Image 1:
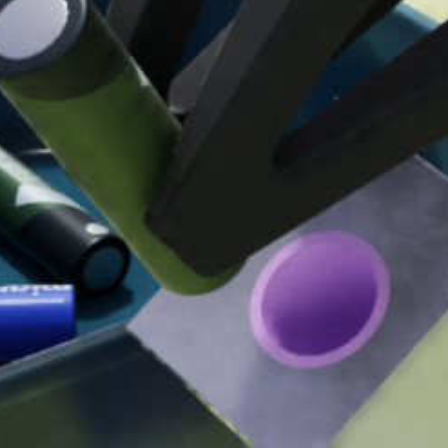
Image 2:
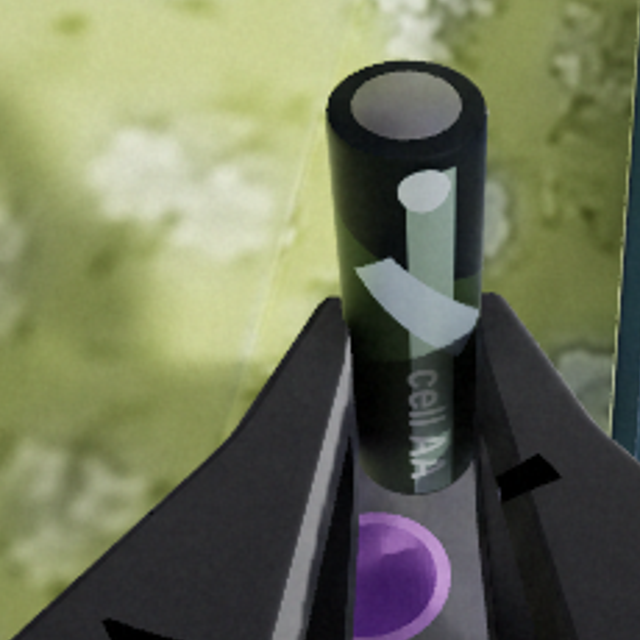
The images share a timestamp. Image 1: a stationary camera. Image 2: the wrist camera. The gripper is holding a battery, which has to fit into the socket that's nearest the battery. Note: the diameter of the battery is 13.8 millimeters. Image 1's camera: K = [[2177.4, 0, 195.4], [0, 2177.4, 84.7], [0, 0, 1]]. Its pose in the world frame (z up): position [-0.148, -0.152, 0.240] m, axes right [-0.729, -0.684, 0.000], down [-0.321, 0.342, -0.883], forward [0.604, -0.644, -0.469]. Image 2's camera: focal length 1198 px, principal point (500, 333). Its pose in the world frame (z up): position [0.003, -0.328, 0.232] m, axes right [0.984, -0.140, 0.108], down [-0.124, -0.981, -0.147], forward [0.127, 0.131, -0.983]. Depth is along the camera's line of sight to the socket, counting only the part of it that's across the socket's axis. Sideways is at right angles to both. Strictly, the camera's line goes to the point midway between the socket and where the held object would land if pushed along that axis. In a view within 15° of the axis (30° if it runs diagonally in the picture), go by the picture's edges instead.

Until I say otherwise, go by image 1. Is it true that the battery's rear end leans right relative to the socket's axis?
yes

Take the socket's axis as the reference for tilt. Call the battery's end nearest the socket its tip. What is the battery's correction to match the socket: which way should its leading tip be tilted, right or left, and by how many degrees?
Right, 3 degrees

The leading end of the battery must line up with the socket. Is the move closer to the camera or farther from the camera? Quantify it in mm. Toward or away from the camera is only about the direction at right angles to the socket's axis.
5.2 mm closer

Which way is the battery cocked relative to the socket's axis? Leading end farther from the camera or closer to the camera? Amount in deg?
3° closer
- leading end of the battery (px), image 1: (208, 256)
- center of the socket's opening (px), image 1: (318, 298)
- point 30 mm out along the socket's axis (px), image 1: (225, 192)
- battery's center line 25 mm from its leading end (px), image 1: (125, 149)
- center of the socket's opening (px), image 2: (370, 578)
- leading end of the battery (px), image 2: (415, 454)
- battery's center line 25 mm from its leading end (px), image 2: (411, 308)
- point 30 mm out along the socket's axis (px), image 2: (348, 415)
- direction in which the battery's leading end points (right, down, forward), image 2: [-0.04, 0.66, 0.75]
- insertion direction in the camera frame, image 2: [0.00, 0.71, 0.70]
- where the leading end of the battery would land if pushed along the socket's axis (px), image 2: (422, 536)
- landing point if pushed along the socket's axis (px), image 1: (257, 309)

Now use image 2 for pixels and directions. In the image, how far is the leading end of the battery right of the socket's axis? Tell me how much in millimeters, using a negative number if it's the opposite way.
6.9

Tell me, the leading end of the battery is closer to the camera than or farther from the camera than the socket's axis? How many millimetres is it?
5.2 mm farther

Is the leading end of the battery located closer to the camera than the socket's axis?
no
